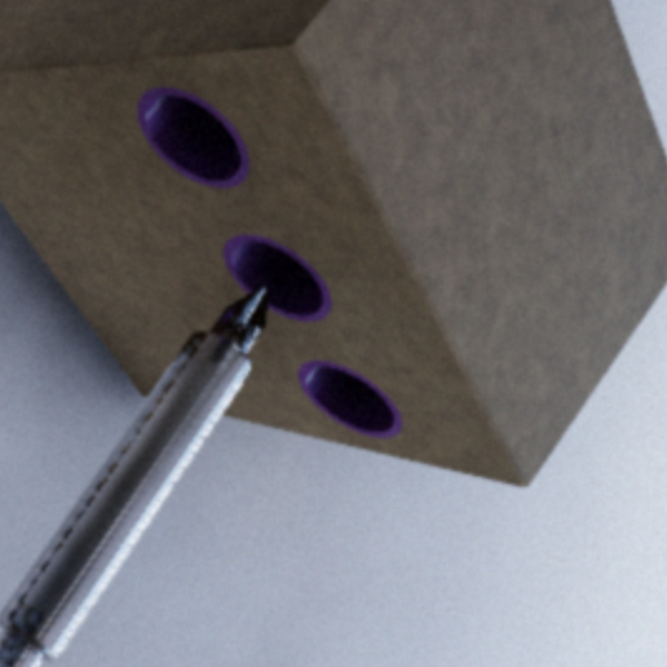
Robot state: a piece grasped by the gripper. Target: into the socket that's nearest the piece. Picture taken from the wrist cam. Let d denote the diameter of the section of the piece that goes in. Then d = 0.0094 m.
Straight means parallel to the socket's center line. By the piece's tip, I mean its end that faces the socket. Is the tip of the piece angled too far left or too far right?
Too far left
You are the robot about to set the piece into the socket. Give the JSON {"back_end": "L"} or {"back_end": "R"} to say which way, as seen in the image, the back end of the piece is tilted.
{"back_end": "R"}
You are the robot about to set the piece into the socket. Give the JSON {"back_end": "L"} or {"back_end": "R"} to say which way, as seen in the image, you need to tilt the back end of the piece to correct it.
{"back_end": "L"}
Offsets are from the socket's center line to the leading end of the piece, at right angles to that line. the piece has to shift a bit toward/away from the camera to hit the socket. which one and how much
away, 5 mm
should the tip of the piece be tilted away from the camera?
yes
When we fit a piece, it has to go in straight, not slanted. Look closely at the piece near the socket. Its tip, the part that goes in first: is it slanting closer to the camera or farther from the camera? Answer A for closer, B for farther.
A
